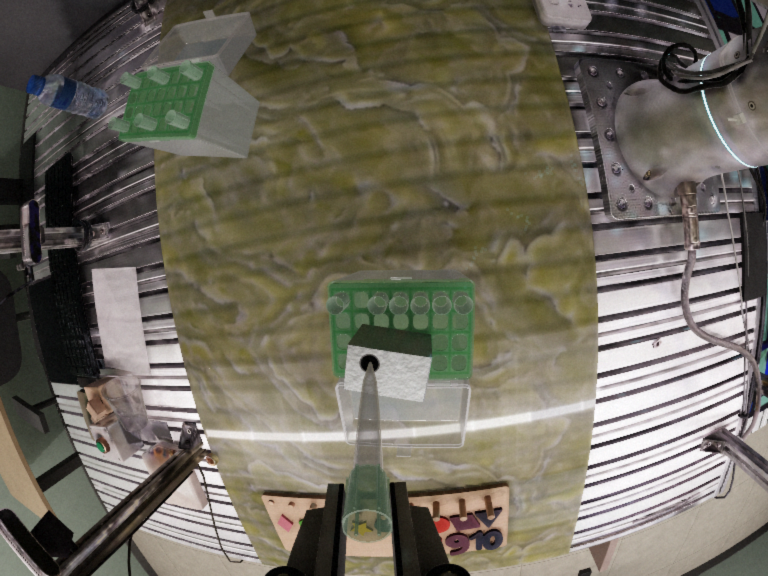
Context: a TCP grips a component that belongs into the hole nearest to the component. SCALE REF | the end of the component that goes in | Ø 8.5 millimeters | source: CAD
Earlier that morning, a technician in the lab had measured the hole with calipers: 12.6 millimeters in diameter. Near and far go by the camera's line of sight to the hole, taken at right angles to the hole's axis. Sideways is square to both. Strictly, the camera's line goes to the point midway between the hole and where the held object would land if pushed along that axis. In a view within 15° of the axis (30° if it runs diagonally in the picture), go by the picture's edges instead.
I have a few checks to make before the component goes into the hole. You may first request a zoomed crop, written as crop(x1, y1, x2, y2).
crop(320, 300, 420, 400)
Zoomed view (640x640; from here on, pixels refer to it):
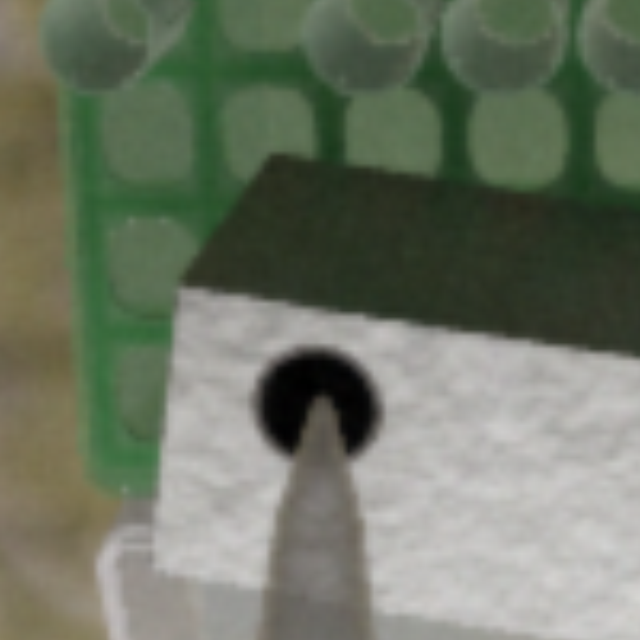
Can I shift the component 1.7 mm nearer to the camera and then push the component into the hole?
No. That move goes the wrong way. Tilt the component's back end 7° to the left and 5° further from the camera, pivoting on its leading end. Shift the component 1.7 mm further from the camera. Then slide it straight in.
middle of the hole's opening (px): (317, 407)
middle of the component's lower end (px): (322, 402)
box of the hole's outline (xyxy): [259, 352, 375, 461]
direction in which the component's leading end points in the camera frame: [-0.03, -0.11, 0.99]
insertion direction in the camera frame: [0.12, -0.14, 0.98]
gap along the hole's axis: 2.3 mm
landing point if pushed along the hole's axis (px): (325, 395)
